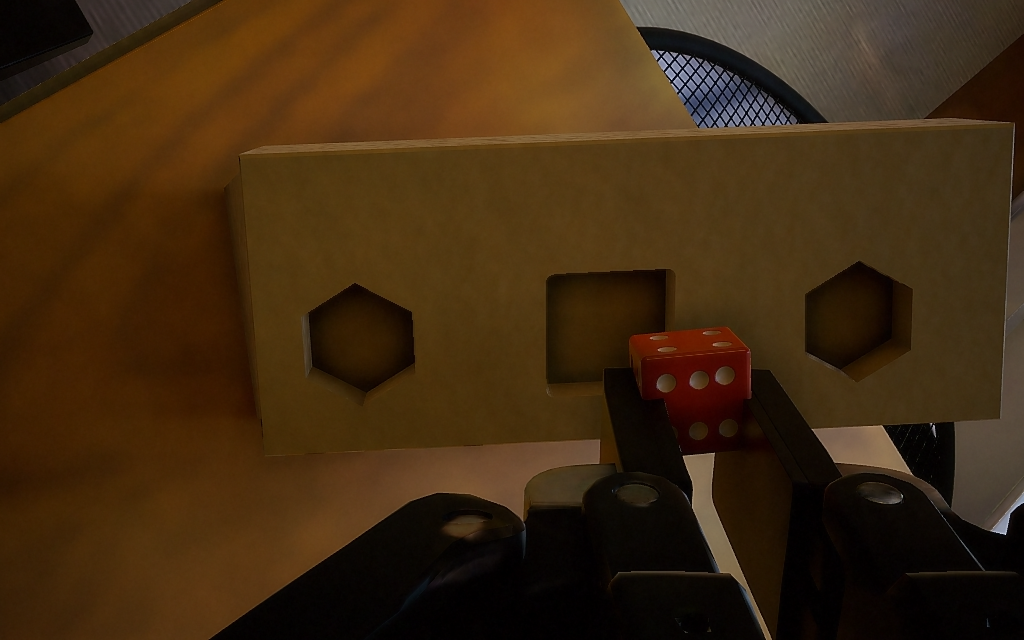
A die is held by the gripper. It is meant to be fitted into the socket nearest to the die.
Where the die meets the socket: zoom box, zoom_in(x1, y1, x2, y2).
zoom_in(480, 140, 880, 540)
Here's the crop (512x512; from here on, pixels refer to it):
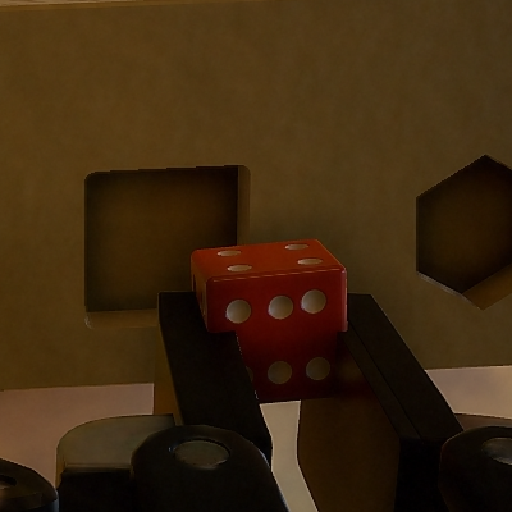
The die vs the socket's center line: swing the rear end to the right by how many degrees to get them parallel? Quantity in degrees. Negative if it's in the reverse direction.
0
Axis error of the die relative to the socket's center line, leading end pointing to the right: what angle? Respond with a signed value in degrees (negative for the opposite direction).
0
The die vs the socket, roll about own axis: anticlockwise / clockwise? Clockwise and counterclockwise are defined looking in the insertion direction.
anticlockwise
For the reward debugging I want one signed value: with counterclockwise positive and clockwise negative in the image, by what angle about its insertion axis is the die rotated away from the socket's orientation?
3°
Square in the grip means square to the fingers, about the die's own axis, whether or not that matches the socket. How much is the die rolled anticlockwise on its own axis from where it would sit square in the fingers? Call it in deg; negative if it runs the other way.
+5
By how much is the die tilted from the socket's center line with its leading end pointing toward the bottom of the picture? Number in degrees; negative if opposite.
+1
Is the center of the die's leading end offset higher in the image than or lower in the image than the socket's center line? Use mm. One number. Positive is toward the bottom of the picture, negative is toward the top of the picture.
+3
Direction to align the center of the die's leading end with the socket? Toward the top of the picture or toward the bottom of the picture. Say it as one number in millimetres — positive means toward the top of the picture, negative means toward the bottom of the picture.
+3
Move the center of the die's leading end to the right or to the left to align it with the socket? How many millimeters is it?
left, 8 mm
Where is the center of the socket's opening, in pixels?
(167, 248)
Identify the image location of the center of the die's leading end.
(255, 304)
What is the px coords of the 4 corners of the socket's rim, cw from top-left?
(80, 172), (249, 164), (251, 321), (86, 330)
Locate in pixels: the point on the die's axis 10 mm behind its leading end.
(273, 326)
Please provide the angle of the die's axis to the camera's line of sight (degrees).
18 degrees
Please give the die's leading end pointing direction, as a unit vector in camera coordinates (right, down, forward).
[-0.05, -0.19, 0.98]
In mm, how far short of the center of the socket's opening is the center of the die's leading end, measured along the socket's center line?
Unclear from nearly end-on: probably 9 to 28 mm. A look from the side would settle it.
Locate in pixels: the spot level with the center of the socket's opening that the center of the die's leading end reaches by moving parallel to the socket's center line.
(230, 271)
